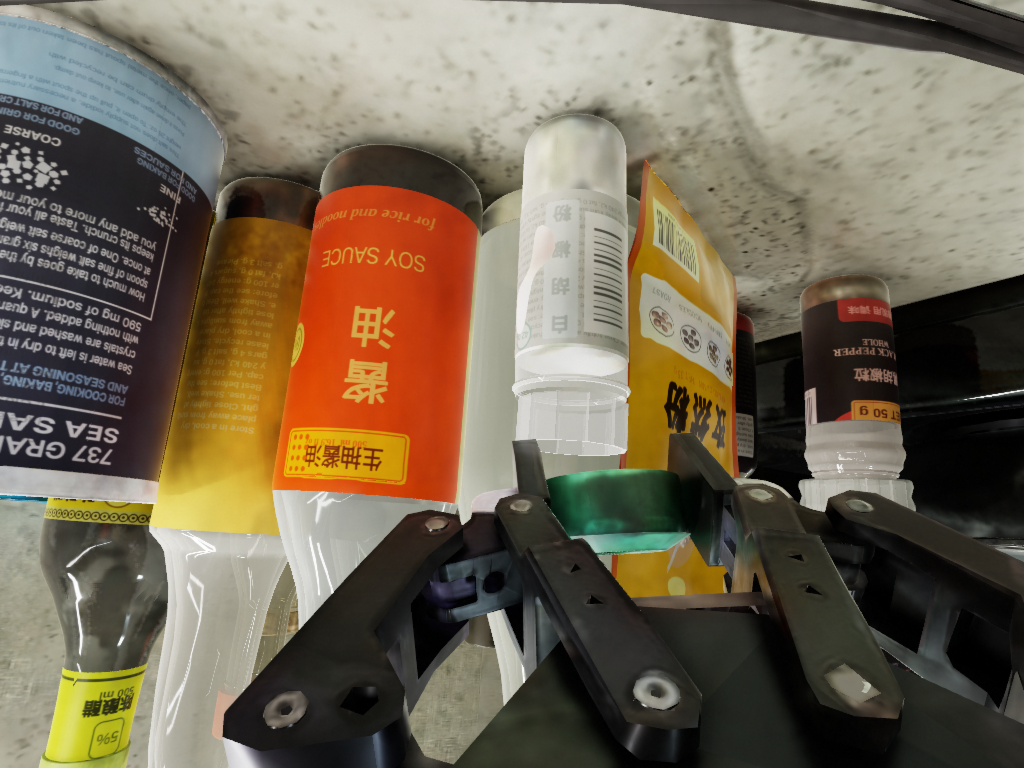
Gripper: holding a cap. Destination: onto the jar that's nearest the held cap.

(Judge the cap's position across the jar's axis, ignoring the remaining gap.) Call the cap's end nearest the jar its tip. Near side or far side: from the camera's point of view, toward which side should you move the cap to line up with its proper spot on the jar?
Far side
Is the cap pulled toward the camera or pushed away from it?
pulled
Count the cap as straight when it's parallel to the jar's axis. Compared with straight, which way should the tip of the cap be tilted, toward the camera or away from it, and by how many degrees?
Toward the camera, 4°
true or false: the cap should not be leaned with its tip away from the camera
true
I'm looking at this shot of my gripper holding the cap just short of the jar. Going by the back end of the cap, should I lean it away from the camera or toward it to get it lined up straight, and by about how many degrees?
Away from the camera, 4°
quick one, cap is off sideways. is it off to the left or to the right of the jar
to the right
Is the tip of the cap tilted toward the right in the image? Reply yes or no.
no
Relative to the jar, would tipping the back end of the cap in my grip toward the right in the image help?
No
